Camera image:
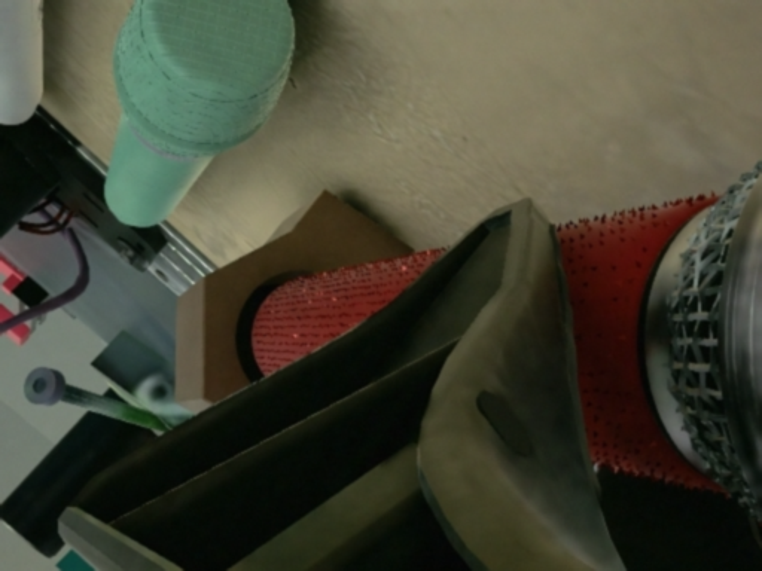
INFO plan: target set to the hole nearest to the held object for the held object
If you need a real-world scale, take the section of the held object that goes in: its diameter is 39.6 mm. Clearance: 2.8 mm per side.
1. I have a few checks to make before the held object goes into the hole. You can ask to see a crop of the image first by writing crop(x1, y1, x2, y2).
crop(150, 180, 420, 450)
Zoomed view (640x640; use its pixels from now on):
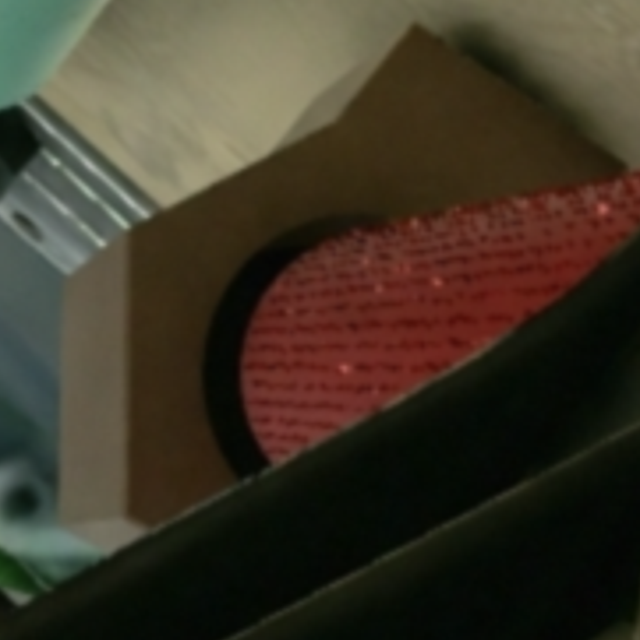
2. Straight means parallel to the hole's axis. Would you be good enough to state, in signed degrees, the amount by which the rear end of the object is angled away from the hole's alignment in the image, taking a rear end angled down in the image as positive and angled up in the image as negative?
+5°
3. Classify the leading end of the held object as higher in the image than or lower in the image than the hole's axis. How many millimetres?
Higher, 0.1 mm
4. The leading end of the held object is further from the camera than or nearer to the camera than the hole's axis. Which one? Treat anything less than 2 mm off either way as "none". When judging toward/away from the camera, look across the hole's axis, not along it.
none
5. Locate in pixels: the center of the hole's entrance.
(366, 376)
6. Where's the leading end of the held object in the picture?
(376, 372)
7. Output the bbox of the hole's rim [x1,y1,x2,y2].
[202, 213, 521, 542]
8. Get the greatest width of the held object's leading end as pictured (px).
279 px
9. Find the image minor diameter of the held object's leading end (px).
267 px
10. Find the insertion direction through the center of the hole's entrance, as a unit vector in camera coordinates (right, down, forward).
[-0.38, 0.15, 0.91]
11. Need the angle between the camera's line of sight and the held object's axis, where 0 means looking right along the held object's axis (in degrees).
18 degrees
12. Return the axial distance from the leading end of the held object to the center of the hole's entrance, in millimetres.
2.3 mm
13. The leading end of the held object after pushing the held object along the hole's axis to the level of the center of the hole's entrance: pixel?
(371, 373)
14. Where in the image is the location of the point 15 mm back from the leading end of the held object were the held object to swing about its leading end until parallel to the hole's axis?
(412, 361)
